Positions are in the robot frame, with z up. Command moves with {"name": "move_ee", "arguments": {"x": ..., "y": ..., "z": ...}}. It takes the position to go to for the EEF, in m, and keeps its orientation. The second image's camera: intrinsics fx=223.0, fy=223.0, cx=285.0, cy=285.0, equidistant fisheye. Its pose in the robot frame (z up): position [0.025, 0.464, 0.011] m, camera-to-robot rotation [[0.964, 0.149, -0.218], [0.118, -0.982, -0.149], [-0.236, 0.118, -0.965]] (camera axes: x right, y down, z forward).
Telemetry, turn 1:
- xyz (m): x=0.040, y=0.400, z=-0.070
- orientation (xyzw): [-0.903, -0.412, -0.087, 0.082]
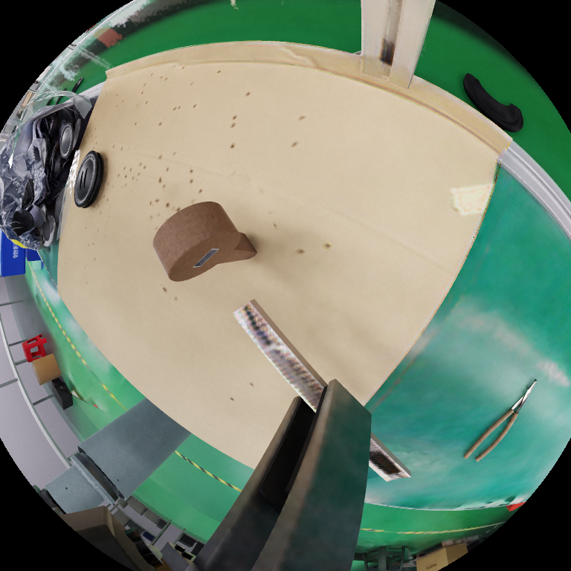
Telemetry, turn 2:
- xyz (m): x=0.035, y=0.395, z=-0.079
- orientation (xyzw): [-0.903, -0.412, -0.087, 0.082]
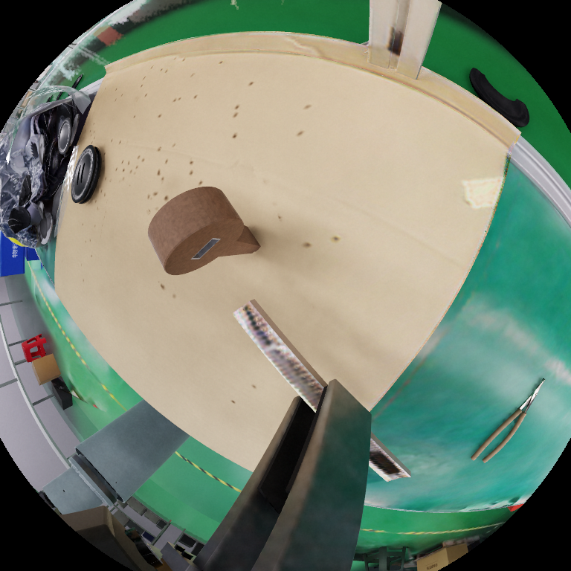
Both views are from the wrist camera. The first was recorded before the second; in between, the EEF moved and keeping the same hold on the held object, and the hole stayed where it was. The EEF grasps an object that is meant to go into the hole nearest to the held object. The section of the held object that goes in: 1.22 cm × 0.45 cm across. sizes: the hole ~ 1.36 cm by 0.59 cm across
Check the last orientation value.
[-0.903, -0.412, -0.087, 0.082]
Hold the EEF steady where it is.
{"name": "move_ee", "arguments": {"x": 0.035, "y": 0.395, "z": -0.079}}
